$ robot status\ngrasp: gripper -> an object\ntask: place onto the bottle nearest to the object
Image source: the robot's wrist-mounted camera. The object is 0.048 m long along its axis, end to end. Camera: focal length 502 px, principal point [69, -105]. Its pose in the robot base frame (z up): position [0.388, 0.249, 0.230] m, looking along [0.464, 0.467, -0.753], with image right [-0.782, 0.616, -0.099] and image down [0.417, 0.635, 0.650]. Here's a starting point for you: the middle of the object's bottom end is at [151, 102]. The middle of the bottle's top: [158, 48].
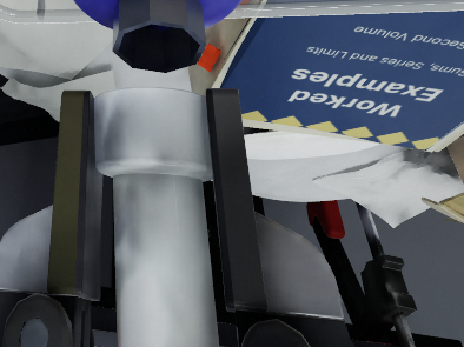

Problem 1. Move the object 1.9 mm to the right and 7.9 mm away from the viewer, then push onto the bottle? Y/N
No. That move goes the wrong way. Tilt the object's back end 13.4° toward the viewer, pivoting on its leading end. Shift the object 1.9 mm to the right and 7.9 mm toward the viewer. Then push it straight on.
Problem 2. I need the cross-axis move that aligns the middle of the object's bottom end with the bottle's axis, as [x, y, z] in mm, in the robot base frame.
[-5.7, -5.8, 0.0]
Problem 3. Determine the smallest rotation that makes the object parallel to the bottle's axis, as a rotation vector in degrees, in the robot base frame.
[12, -7, 0]
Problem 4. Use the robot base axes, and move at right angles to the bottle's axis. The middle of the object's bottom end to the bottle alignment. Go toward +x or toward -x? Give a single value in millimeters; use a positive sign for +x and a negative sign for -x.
-5.7
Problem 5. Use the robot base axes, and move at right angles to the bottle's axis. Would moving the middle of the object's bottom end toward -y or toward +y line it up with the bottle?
-y
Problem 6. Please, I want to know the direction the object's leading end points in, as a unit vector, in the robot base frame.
[-0.12, -0.20, -0.97]
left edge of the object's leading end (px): [93, 100]
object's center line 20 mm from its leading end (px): [155, 199]
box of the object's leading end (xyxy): [93, 85, 212, 116]
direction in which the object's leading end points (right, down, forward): [0.06, -0.81, 0.59]
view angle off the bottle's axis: 57.3°
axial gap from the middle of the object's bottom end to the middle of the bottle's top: 9.7 mm
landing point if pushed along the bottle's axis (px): [151, 65]
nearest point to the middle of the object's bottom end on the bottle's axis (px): [159, 85]
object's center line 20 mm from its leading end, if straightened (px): [154, 194]
